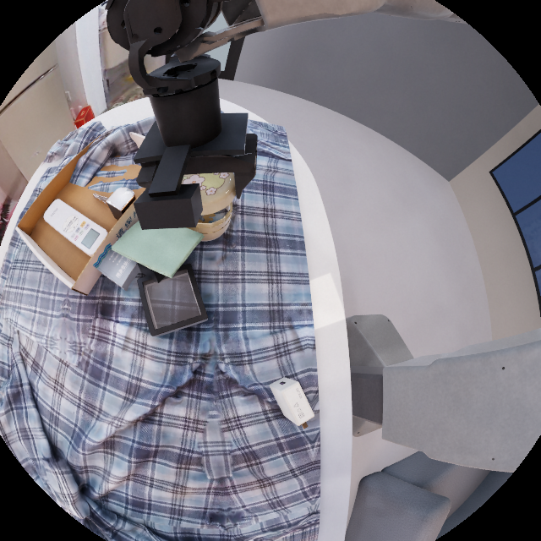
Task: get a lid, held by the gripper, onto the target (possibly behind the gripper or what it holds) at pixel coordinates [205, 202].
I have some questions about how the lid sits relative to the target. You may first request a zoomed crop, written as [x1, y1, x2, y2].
[150, 150, 250, 250]
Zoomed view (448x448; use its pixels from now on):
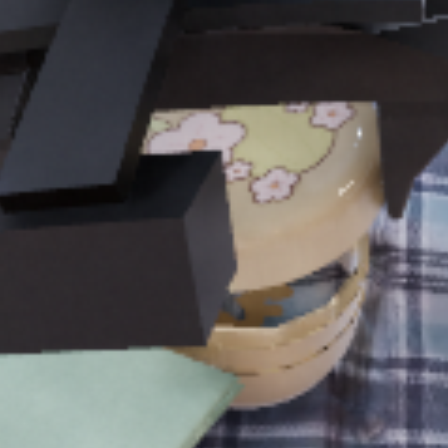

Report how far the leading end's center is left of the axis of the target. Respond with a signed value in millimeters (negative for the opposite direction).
-0.7

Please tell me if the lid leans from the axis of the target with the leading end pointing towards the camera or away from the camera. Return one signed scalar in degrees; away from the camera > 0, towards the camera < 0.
-5

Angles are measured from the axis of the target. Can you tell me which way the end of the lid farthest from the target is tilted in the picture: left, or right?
Left

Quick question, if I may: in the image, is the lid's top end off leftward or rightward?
It is off 13° leftward.

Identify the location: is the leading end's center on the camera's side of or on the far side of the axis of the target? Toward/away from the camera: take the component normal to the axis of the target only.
far side

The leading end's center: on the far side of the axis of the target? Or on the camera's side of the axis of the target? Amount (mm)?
far side, 6.2 mm
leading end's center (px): [254, 188]
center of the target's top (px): [249, 233]
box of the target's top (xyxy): [131, 147, 365, 333]
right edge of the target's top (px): [366, 239]
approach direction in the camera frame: [-0.28, 0.34, 0.90]
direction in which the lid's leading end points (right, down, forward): [-0.06, 0.41, 0.91]
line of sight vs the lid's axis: 47°
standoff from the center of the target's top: 13.0 mm
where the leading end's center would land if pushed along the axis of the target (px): [252, 217]
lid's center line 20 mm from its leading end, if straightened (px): [258, 140]
